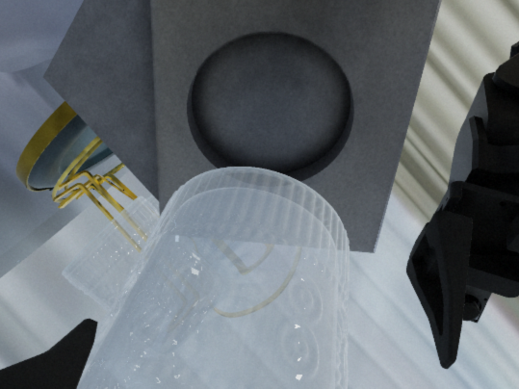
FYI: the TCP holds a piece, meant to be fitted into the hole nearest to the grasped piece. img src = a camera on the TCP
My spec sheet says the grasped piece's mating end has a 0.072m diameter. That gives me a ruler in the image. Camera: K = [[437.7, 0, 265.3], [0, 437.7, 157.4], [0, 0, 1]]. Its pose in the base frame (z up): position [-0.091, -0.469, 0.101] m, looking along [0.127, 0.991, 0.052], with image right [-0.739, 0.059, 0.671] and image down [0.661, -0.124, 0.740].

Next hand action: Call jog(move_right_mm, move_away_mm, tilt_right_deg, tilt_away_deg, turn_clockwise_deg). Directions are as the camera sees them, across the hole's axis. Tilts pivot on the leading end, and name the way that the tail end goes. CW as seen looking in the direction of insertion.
jog(1.1, -31.4, 8, -12, 0)
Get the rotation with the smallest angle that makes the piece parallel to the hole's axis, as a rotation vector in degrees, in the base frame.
[3, -4, -14]
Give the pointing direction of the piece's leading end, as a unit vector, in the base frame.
[-0.47, 0.83, -0.30]
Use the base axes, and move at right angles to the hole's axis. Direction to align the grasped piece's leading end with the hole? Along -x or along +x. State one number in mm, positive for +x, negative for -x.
-22.5
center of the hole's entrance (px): (269, 116)
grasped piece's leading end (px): (258, 227)
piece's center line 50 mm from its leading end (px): (224, 350)
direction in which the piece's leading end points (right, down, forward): [0.19, -0.64, 0.74]
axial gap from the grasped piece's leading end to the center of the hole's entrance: 38.5 mm
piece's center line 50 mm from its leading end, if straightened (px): (249, 333)
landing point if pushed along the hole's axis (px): (262, 177)
